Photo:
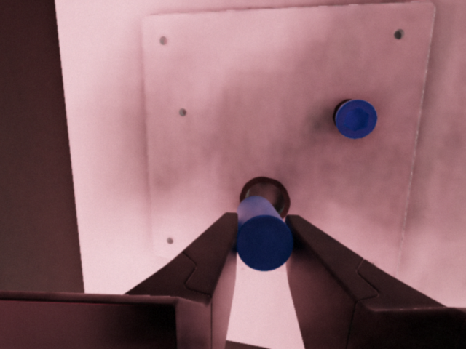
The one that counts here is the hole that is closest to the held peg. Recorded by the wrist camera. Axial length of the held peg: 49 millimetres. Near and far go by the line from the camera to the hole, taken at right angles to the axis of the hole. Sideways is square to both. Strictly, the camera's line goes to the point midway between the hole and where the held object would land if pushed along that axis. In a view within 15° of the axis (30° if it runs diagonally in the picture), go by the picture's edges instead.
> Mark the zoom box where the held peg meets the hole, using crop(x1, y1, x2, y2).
crop(130, 130, 320, 320)
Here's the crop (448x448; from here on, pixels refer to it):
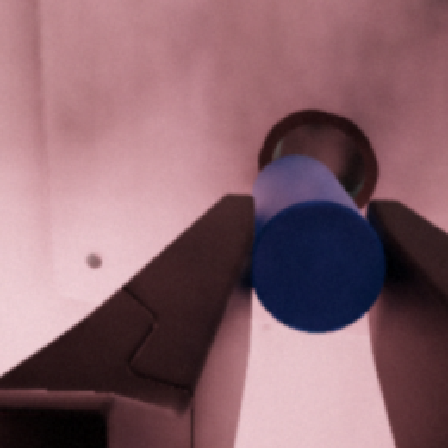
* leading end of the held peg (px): (295, 197)
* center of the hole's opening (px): (317, 169)
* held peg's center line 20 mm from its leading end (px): (302, 219)
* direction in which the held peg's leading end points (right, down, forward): [0.02, -0.05, 1.00]
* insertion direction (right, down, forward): [0.24, -0.22, 0.94]
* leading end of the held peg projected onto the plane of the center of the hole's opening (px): (299, 191)
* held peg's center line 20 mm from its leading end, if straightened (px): (272, 240)

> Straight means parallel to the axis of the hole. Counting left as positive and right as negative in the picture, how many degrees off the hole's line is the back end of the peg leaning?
-7.2°

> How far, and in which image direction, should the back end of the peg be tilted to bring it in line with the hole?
7.2° to the left

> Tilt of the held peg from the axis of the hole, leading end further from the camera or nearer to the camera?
further

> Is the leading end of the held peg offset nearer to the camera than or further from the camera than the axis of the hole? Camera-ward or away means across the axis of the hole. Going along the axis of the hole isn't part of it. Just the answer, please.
further

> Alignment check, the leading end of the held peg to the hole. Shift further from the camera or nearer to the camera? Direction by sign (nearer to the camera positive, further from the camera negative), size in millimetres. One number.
5.5
